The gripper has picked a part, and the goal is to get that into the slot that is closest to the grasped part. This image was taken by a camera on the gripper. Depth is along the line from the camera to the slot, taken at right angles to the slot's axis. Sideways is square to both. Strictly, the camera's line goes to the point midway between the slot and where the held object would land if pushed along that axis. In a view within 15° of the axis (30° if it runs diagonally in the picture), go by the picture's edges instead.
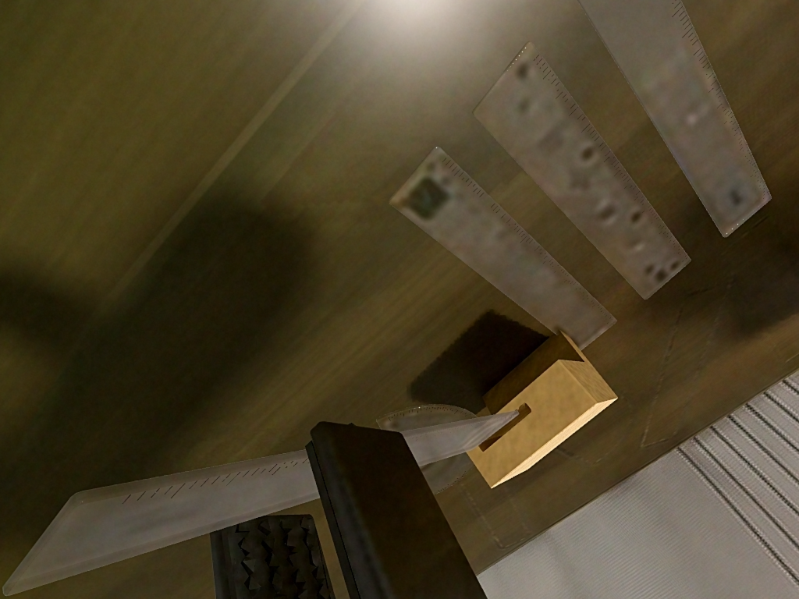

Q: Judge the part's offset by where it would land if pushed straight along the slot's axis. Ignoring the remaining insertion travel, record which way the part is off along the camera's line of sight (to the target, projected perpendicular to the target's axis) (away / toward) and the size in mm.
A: Toward, 1.9 mm

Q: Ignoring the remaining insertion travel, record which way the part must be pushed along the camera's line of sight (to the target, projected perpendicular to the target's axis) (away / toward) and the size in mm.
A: Away, 1.9 mm

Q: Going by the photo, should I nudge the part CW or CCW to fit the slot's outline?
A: Nudge it 3° CCW.
